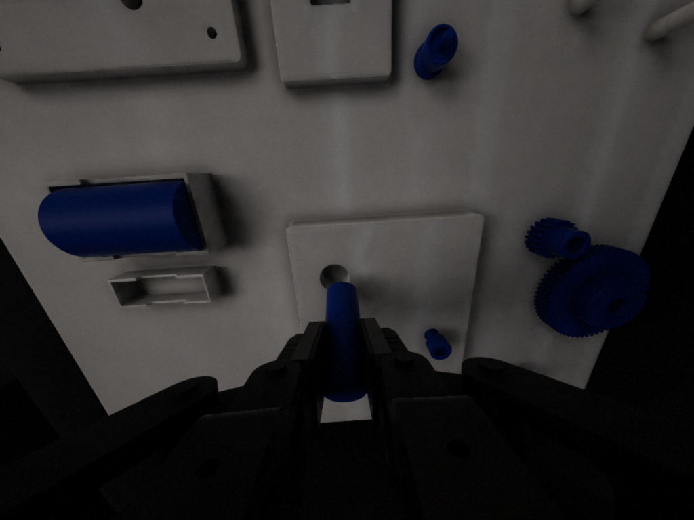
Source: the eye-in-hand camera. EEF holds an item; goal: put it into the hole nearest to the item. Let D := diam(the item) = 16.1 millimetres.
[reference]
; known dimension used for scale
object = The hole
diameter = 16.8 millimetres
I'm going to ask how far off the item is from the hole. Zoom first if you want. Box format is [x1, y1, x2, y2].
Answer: [240, 220, 450, 430]
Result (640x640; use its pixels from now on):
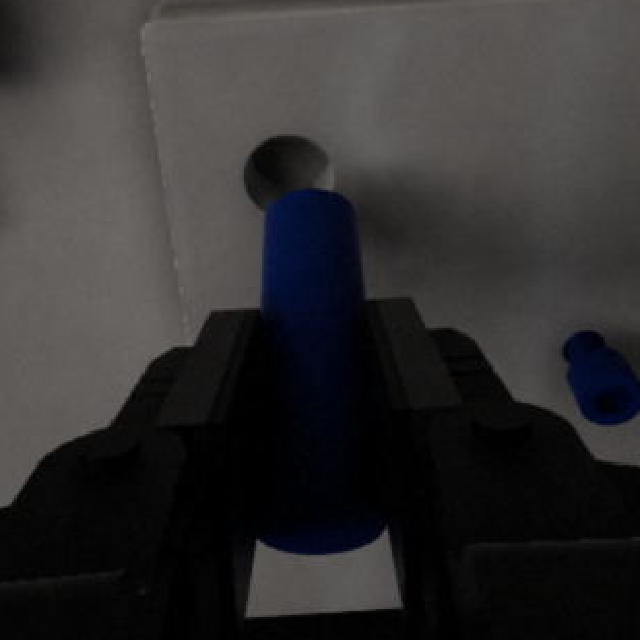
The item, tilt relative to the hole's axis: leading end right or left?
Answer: left
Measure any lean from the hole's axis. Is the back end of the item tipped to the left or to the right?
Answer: right
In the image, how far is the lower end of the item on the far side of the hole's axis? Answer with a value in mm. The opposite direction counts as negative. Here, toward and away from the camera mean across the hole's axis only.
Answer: 2.4
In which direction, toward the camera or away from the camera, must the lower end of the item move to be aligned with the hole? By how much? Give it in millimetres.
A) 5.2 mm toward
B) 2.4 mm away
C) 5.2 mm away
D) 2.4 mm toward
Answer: D
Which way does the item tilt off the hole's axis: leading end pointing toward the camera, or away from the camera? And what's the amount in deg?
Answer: toward, 18°
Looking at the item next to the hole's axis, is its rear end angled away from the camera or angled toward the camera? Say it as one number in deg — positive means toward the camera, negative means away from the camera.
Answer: -18
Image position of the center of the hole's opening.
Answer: [288, 178]
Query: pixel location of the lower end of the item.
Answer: [311, 220]
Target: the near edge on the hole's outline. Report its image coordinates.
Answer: [289, 135]
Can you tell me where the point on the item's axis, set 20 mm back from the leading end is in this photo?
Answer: [313, 318]
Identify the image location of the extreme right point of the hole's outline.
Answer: [334, 179]
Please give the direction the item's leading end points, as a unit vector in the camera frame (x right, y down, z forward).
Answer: [-0.04, -0.62, 0.78]
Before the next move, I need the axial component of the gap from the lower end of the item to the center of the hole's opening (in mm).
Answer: 11.9 mm
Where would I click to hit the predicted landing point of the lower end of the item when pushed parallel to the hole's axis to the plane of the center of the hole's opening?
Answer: [310, 189]
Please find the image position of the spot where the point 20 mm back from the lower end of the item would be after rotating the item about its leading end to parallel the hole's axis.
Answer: [311, 286]
